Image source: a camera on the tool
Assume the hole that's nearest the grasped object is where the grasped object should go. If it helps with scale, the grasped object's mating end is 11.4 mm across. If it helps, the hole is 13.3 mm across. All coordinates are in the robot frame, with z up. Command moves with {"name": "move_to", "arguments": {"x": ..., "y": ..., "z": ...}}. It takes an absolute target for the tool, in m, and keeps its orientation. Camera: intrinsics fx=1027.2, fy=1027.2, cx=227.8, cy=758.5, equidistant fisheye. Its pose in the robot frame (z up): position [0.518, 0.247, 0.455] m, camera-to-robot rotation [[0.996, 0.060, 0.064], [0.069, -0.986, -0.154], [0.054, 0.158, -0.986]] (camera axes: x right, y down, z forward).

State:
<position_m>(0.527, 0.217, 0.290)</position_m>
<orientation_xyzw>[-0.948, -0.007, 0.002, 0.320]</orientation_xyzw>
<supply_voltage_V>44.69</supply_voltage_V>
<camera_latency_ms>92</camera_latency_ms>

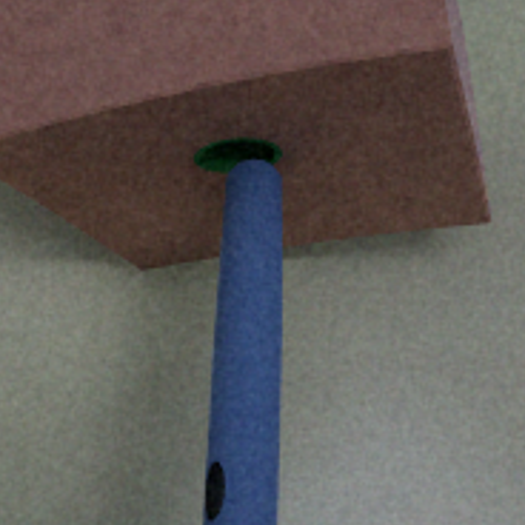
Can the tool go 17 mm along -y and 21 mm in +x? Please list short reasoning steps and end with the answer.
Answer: Now at (0.527, 0.217, 0.290)
Move by (0.021, -0.017, 0.000)
x: 0.527 + 0.021 = 0.548
y: 0.217 - 0.017 = 0.200
z: 0.290 + 0.000 = 0.290
So: {"name": "move_to", "arguments": {"x": 0.548, "y": 0.200, "z": 0.290}}
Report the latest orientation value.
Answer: [-0.948, -0.007, 0.002, 0.320]
